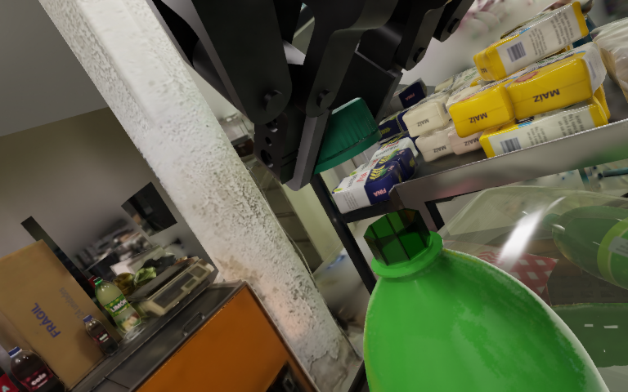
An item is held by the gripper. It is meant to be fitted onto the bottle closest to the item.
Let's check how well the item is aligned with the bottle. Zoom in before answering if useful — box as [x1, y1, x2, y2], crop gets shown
[230, 110, 490, 370]
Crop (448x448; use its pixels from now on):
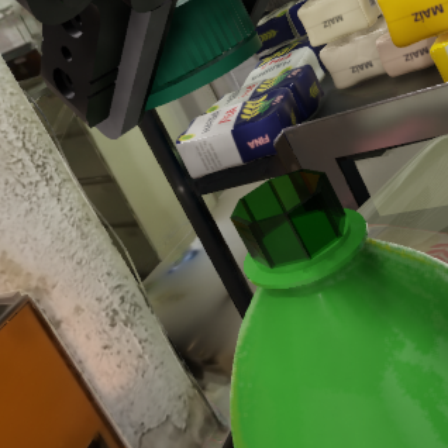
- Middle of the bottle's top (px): (276, 195)
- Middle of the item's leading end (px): (197, 76)
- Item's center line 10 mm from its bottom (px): (176, 36)
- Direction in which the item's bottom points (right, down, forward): [0.47, 0.85, 0.21]
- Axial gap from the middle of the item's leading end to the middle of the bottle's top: 37 mm
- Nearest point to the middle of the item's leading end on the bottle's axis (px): (209, 64)
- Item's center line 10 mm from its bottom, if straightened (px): (175, 36)
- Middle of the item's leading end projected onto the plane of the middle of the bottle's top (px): (270, 215)
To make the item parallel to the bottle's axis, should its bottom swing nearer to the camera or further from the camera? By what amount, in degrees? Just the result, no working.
1° nearer
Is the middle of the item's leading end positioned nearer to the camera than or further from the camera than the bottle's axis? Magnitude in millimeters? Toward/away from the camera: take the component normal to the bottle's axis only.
10 mm nearer
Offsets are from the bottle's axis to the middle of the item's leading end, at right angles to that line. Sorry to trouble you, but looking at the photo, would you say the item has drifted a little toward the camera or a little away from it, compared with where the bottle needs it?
toward
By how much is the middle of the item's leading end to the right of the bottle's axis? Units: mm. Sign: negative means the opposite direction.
-4
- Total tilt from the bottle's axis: 1°
